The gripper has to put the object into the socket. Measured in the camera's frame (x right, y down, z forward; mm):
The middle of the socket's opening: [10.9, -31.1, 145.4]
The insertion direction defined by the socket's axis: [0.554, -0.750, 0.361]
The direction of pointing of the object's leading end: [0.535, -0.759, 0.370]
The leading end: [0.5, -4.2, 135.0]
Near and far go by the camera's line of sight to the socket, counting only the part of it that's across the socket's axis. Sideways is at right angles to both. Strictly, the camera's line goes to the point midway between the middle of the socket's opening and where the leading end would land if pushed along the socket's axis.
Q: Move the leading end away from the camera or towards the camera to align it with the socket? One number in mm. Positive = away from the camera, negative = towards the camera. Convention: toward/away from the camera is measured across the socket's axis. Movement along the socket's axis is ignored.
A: 0.0

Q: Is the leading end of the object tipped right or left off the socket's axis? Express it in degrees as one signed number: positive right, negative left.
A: -1

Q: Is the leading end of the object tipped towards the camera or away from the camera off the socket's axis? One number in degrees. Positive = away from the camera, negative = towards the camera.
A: 1

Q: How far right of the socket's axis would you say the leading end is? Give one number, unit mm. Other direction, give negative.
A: 7.6
